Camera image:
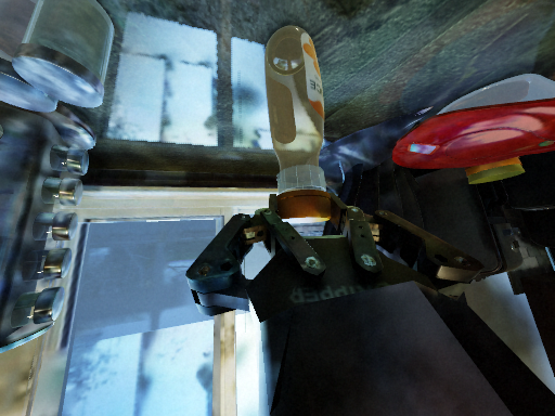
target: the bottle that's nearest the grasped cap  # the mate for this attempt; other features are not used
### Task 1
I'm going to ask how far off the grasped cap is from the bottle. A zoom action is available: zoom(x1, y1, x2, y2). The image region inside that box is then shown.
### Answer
zoom(250, 170, 360, 280)
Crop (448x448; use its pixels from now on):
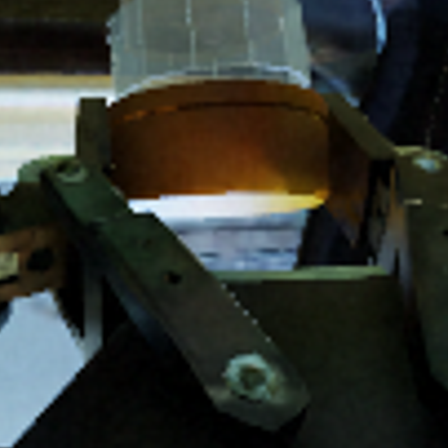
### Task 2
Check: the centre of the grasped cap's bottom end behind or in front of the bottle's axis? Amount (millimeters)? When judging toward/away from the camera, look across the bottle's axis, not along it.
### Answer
Can't tell exactly from this view: probably between 11 mm in front and 6 mm behind. I'd look again from closer, or from another side.
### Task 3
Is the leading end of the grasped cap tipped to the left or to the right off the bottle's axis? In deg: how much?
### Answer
Right, 3°
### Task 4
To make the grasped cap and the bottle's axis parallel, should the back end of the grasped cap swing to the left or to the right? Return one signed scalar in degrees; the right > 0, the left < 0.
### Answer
3
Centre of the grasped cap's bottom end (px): (210, 111)
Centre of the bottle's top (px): (209, 97)
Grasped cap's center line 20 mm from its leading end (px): (214, 192)
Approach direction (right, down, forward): [-0.07, -0.98, 0.20]
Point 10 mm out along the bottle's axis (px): (213, 137)
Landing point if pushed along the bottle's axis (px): (208, 97)
